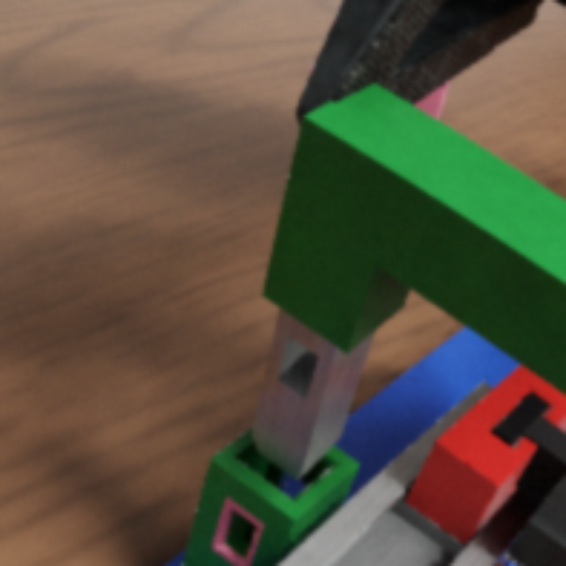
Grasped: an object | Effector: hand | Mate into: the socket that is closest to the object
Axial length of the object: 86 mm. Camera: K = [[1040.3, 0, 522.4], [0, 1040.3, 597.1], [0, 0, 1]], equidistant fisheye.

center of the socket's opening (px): [287, 460]
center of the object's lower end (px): [292, 452]
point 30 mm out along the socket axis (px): [324, 359]
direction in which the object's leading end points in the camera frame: [-0.33, 0.49, 0.80]
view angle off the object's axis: 39°
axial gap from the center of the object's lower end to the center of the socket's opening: 5.6 mm
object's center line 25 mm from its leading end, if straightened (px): [324, 366]
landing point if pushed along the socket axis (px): [286, 470]

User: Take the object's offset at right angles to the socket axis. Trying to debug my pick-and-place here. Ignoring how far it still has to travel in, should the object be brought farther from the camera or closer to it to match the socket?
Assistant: Farther

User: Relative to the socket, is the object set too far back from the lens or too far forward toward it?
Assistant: Too far forward toward the lens, 3.1 mm.

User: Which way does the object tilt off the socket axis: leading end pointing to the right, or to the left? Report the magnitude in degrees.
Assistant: right, 3°

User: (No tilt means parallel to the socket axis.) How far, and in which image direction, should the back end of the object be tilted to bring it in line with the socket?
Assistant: 3° to the right

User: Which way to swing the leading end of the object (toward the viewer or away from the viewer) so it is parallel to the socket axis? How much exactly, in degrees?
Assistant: toward, 9°
